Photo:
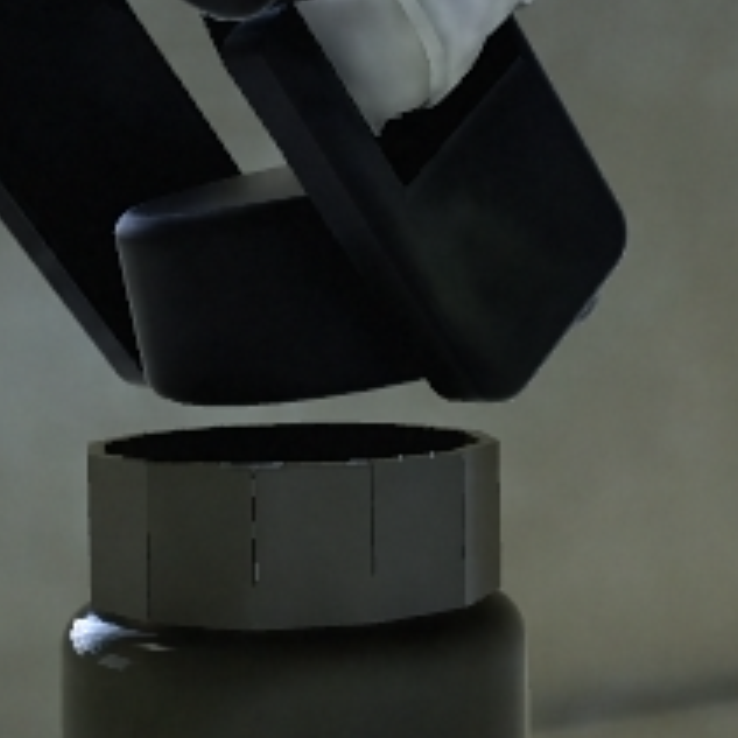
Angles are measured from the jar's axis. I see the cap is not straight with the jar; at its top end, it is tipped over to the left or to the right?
It is tipped to the left.
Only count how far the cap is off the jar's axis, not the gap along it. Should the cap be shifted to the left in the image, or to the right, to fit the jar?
It should be shifted to the left.
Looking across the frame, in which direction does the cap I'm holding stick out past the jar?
To the right.
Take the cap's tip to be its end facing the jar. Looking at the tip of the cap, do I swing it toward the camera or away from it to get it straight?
Toward
